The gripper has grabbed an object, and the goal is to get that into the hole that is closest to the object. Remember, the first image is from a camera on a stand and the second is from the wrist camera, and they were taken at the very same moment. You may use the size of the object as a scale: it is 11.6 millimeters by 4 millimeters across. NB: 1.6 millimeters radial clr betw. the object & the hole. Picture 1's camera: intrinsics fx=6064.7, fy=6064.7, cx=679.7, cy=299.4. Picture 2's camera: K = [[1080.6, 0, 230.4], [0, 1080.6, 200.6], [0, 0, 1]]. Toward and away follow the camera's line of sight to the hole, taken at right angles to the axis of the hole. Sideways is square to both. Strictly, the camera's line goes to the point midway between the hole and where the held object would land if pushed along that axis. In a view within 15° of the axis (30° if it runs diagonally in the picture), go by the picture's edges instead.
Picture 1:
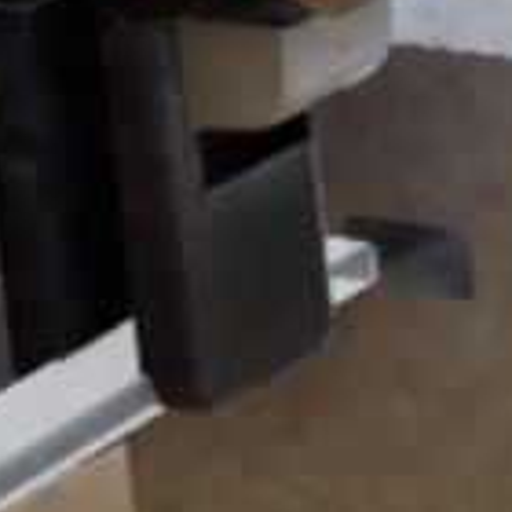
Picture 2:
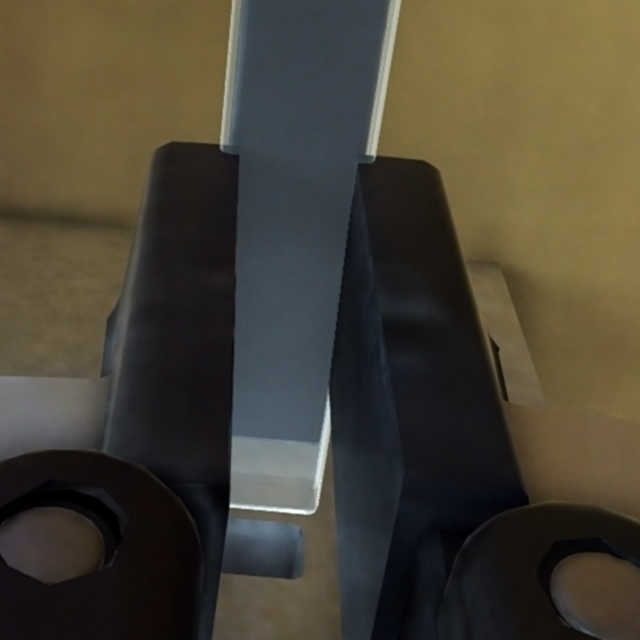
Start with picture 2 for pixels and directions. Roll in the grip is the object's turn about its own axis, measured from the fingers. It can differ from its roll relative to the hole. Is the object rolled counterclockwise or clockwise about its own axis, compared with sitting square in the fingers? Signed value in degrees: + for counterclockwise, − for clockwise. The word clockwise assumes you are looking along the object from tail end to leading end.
-1

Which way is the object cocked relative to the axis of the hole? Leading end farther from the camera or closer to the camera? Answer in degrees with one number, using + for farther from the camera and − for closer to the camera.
-1

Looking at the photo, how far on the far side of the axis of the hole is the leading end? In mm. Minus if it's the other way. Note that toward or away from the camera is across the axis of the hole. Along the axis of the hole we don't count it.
-4.0

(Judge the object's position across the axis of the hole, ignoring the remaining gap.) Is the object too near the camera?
Yes

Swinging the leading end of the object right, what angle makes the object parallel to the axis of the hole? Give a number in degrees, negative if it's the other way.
-1
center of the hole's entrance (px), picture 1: (408, 257)
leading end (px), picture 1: (328, 253)
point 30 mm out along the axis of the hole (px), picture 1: (224, 363)
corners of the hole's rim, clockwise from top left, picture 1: (342, 213), (468, 231), (475, 302), (349, 283)
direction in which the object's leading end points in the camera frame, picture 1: [0.52, -0.35, 0.78]
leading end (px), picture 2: (253, 496)
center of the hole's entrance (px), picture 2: (230, 545)
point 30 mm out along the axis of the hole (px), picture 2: (262, 300)
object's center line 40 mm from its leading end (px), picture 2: (303, 96)
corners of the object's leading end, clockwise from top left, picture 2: (192, 475), (316, 487), (317, 518), (189, 507)
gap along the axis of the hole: 11.0 mm
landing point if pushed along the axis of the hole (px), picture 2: (242, 579)
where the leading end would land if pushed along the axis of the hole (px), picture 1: (393, 216)
